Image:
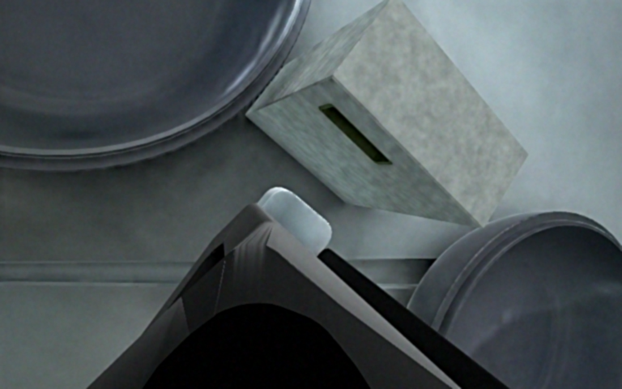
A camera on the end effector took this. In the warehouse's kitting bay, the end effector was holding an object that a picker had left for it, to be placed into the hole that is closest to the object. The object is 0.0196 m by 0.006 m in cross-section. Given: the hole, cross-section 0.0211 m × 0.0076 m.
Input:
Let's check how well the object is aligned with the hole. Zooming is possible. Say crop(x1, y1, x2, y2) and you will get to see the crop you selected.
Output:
crop(240, 90, 470, 320)
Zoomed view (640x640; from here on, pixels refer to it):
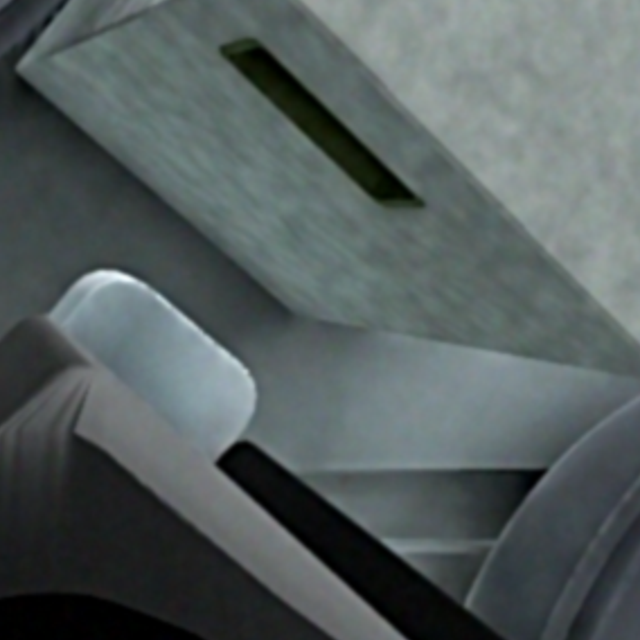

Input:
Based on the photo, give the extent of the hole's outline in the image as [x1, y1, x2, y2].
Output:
[224, 45, 419, 200]

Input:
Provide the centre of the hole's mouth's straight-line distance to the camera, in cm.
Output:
10.7 cm

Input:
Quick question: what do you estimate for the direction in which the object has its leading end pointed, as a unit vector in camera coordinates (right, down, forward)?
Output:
[0.61, -0.79, 0.12]

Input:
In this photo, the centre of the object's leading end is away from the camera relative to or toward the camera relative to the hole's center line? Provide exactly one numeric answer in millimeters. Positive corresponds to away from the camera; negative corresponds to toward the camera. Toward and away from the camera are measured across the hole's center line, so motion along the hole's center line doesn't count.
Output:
-0.4

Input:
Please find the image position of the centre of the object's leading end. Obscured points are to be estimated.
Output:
(187, 322)

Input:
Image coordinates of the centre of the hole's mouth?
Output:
(322, 128)

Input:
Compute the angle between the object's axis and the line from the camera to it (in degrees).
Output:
85°

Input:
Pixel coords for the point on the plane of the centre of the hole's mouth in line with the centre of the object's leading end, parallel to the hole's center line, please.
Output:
(326, 129)

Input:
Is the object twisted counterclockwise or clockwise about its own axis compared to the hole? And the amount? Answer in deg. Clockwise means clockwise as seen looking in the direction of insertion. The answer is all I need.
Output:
Clockwise, 1°

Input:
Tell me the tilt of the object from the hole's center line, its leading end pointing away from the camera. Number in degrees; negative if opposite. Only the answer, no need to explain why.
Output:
-4

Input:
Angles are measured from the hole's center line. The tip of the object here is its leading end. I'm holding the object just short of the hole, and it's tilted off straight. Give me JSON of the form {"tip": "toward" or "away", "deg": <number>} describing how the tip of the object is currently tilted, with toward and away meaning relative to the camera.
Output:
{"tip": "toward", "deg": 4}

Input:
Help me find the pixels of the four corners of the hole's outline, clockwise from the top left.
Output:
(224, 56), (261, 45), (419, 199), (375, 200)

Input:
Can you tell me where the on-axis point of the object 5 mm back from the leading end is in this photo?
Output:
(152, 366)
